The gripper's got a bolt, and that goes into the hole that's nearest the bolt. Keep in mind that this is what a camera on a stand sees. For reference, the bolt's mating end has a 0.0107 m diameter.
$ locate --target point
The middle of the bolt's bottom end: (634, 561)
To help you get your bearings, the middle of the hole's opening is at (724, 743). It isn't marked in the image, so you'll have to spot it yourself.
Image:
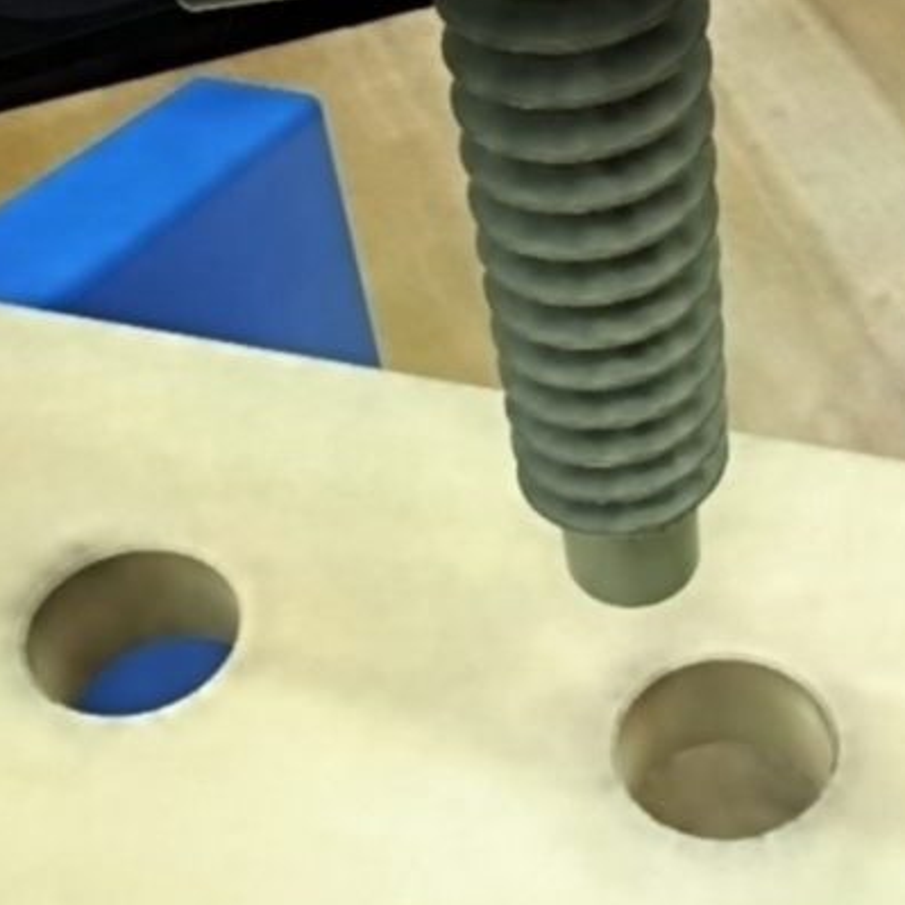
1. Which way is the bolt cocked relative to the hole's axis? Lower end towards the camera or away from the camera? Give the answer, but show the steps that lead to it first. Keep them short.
Lower end at (634, 561)
30 mm back along its center line: (580, 73)
If it were straight, that would be at (592, 90)
The difference has a component of 17.9 px away from the camera
At about 15.22 px/mm, that's 17.9 / 15.22 = 1.2 mm
Its rear end leans asin(1.2 / 30) = 2° that way, so its lower end points towards the camera
=> Towards
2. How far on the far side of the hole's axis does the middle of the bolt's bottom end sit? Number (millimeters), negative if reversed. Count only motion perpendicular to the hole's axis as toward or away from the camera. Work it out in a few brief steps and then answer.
Lower end at (634, 561), hole at (724, 743)
Gap along the axis ≈ 18.9 mm
Pushed straight in, it lands at (651, 753)
Its miss has a component of 5.9 px towards the camera
Scale that way ≈ 12.92 px/mm
Offset = 5.9 / 12.92 = 0.5 mm
=> -0.5
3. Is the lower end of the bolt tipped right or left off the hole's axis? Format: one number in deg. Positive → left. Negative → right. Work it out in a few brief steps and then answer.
Lower end at (634, 561)
30 mm back along its center line: (580, 73)
If it were straight, that would be at (592, 90)
The difference has a component of 11.1 px left
At about 24.23 px/mm, that's 11.1 / 24.23 = 0.5 mm
Its rear end leans asin(0.5 / 30) = 1° that way, so its lower end points right
=> -1
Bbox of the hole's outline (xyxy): [615, 656, 833, 836]
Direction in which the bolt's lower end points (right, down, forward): [0.00, 0.57, 0.82]
